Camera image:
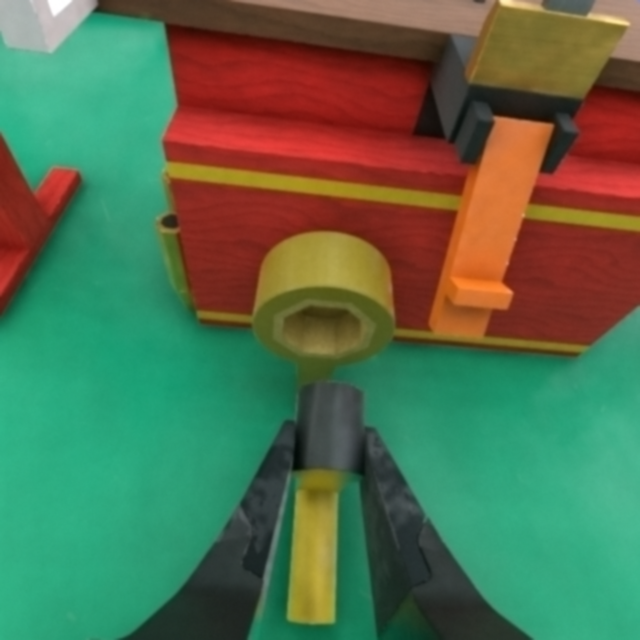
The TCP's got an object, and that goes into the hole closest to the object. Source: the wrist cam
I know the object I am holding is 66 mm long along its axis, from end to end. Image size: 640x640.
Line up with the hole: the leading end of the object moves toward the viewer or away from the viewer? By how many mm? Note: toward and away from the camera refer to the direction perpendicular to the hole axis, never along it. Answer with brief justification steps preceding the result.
Leading end at (330, 393), hole at (323, 332)
Gap along the axis ≈ 15.3 mm
Pushed straight in, it lands at (331, 354)
Its miss has a component of 22.4 px away from the viewer
Scale that way ≈ 1.56 px/mm
Offset = 22.4 / 1.56 = 14.4 mm
Final answer: 14.4 mm toward
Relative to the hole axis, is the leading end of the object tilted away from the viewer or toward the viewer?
toward
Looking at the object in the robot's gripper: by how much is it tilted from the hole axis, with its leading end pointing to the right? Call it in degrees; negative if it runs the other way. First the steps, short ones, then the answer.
Leading end at (330, 393)
50 mm back along its center line: (323, 563)
If it were straight, that would be at (326, 563)
The difference has a component of 2.4 px to the left
At about 3.66 px/mm, that's 2.4 / 3.66 = 0.7 mm
Its rear end leans asin(0.7 / 50) = 1° that way, so its leading end points to the right
Final answer: +1
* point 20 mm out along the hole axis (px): (321, 386)
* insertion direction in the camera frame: [0.04, -0.81, 0.59]
